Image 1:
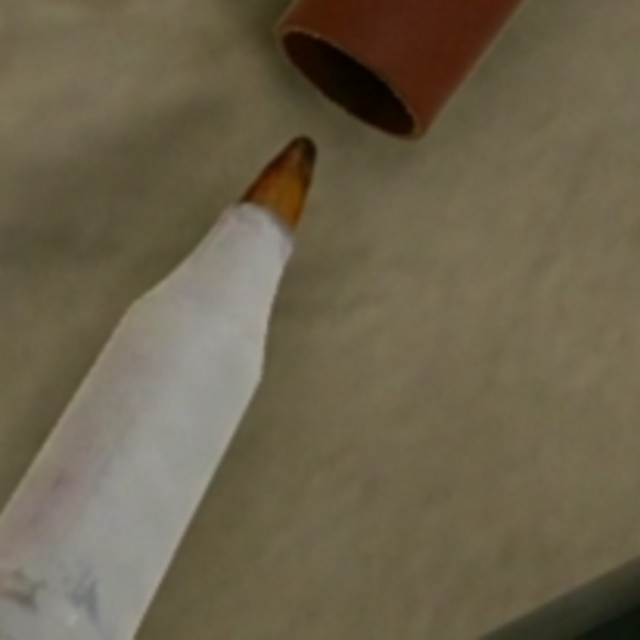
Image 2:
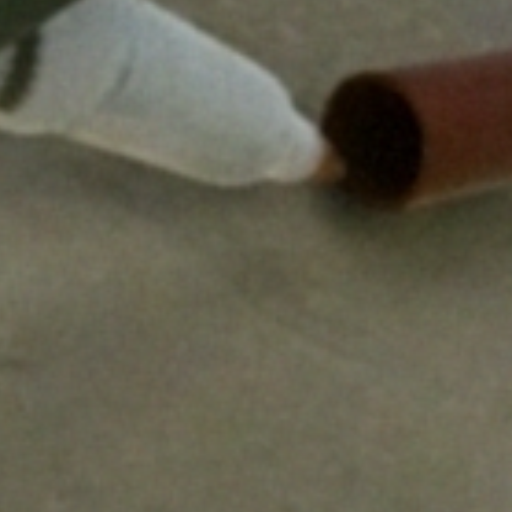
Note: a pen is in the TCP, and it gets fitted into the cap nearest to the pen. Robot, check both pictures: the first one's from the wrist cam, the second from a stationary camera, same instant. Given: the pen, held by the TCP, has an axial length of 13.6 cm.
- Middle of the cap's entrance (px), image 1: (348, 83)
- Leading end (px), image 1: (307, 141)
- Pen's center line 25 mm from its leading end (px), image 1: (116, 484)
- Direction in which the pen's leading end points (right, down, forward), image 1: [0.36, -0.62, 0.70]
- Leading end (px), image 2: (336, 170)
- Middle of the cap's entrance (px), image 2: (373, 142)
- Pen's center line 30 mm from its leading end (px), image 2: (111, 68)
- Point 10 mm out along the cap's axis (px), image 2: (284, 160)
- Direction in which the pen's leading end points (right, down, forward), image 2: [0.21, 0.09, 0.97]
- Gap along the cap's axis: 3.7 mm
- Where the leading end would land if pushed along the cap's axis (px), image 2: (368, 163)
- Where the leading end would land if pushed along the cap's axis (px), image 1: (344, 91)
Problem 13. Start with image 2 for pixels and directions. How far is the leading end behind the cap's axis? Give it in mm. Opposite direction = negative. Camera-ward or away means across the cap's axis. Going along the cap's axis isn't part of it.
+1.0
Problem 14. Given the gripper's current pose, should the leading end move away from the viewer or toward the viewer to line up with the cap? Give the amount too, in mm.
Toward, 1.0 mm
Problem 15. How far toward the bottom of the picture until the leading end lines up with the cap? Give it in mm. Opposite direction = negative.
-1.5
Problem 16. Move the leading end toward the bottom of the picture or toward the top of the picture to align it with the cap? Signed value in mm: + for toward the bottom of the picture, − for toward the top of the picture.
-1.5
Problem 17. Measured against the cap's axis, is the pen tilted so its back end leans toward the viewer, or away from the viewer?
Toward
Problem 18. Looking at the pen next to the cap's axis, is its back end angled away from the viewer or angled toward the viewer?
Toward
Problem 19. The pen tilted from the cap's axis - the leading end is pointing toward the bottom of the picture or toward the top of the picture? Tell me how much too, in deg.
Down, 16°
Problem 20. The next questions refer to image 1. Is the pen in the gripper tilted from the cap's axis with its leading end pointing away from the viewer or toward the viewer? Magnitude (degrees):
Away, 24°
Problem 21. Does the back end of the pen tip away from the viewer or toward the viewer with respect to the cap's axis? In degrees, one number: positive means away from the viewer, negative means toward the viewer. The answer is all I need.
-24
